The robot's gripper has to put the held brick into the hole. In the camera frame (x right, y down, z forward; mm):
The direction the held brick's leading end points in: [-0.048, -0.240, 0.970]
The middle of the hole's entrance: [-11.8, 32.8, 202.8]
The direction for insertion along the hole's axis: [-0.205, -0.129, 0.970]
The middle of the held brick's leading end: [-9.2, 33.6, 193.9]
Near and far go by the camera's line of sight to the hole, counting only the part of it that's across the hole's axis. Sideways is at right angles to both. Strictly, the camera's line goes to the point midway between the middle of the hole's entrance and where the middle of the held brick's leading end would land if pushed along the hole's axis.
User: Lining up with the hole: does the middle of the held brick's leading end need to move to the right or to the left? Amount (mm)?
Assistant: Left, 0.8 mm
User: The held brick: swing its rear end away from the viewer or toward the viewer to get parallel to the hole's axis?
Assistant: Toward
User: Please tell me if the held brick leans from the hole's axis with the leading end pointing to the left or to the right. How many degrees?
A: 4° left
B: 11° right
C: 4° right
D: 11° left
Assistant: B
